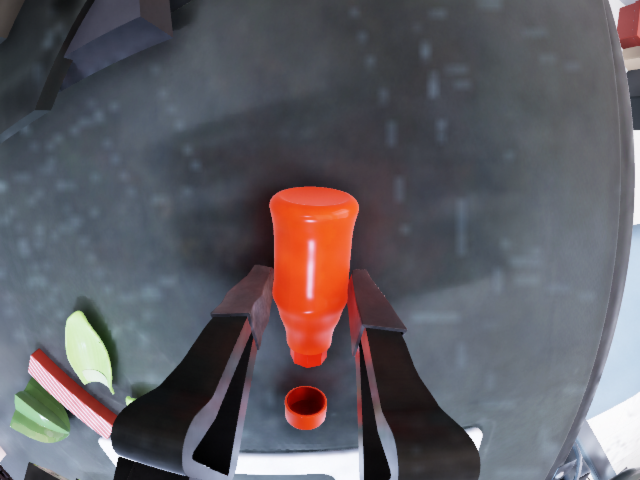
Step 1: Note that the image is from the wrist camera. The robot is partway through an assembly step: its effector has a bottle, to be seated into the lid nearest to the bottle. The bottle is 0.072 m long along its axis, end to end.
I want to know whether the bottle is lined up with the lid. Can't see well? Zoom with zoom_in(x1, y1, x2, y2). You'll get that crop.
zoom_in(190, 250, 400, 460)
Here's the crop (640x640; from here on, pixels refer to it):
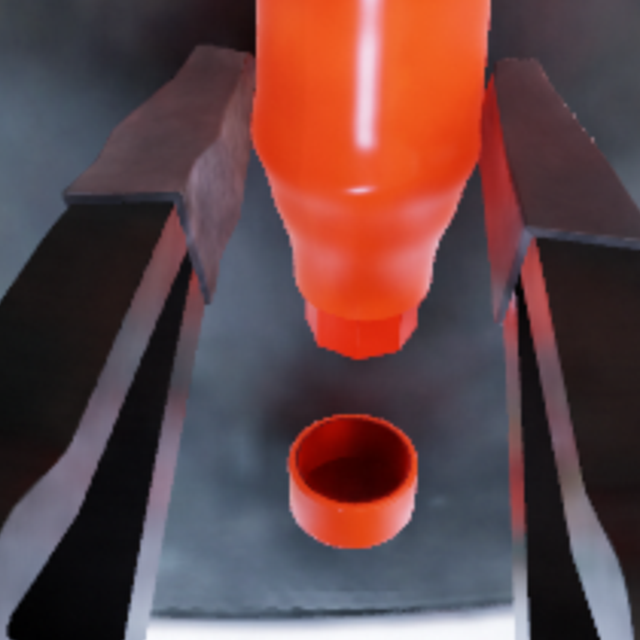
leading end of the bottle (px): [361, 321]
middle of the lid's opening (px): [353, 459]
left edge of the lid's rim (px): [297, 455]
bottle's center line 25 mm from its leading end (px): [366, 182]
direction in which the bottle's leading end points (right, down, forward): [-0.05, 0.92, 0.39]
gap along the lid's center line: 26.1 mm
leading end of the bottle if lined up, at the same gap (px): [358, 344]
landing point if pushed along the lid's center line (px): [356, 436]

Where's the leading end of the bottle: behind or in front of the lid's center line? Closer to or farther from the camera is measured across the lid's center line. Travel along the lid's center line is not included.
behind

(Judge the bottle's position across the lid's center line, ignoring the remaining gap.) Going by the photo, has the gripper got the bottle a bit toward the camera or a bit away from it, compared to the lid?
A bit away from the camera, 4.9 mm.

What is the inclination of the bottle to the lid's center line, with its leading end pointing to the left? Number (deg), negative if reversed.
0
